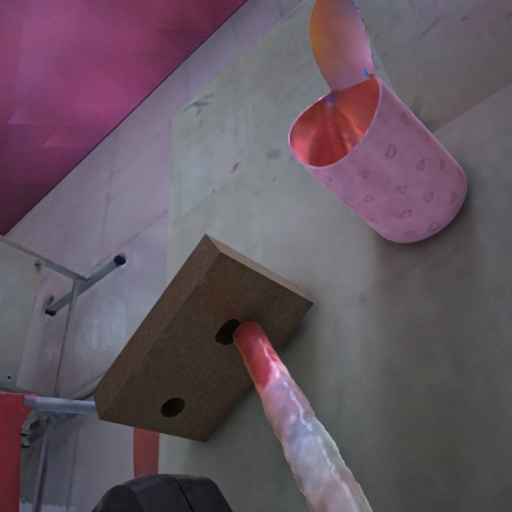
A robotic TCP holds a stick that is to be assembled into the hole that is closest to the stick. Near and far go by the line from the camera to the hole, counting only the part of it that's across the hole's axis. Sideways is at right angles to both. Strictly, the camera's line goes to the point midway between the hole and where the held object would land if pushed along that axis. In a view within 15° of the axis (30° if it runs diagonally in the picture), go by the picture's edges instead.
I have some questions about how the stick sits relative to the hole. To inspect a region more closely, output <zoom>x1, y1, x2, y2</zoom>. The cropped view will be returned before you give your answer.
<zoom>170, 300, 320, 450</zoom>
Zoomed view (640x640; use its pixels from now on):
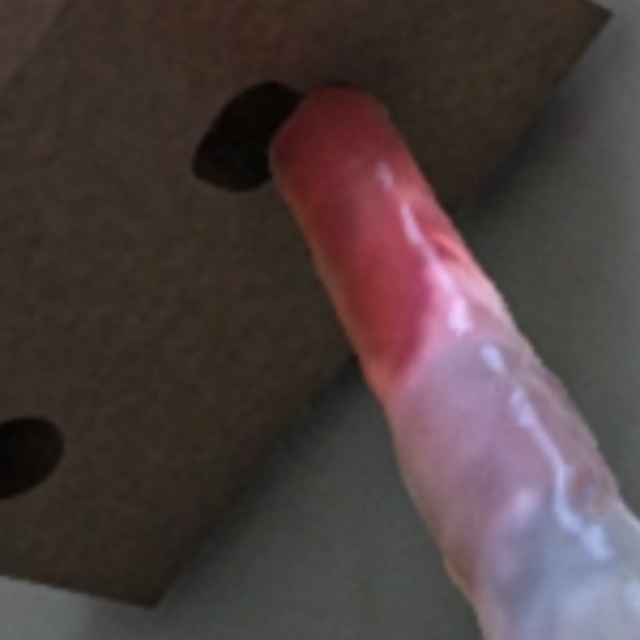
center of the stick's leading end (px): (328, 137)
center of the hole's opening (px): (253, 138)
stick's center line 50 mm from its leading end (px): (425, 322)
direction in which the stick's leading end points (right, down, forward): [-0.27, -0.35, 0.90]
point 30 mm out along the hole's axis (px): (335, 261)
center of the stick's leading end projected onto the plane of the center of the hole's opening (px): (318, 124)
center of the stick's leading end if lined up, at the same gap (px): (262, 152)
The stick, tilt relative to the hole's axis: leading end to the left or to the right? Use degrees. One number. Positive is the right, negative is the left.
4
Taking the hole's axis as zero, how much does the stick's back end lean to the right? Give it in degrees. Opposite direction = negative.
-4
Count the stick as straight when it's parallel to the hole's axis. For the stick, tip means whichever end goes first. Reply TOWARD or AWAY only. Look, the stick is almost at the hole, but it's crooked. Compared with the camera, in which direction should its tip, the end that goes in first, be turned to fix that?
TOWARD
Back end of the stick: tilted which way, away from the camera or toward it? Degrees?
Toward the camera, 12°
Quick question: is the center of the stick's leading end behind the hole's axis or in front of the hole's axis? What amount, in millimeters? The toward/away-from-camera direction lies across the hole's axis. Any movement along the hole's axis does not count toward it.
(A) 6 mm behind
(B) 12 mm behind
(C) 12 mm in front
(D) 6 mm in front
A
